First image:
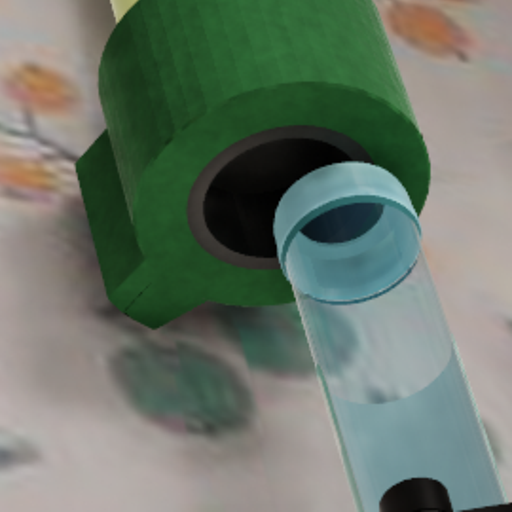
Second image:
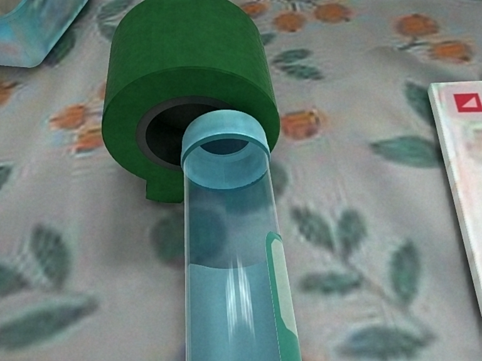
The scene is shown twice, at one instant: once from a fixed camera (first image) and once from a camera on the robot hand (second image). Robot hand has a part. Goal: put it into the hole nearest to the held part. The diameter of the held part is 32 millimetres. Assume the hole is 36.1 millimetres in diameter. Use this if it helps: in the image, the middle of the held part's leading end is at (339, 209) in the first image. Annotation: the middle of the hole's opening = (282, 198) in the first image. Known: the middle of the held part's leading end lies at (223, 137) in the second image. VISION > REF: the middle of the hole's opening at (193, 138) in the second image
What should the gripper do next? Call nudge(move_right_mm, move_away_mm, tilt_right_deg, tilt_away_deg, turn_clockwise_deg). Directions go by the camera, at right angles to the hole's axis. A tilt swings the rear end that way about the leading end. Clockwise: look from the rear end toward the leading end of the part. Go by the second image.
nudge(-11.6, 3.8, 1, 1, 0)
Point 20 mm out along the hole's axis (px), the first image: (301, 260)
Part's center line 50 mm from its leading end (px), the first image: (387, 364)
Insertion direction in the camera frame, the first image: [-0.16, -0.66, 0.73]
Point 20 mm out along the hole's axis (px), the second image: (195, 179)
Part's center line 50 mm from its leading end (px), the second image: (234, 257)
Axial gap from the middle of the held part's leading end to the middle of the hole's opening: 4.1 mm
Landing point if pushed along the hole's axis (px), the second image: (223, 129)
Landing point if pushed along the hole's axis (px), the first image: (335, 197)

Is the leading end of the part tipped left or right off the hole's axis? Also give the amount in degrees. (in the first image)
0°
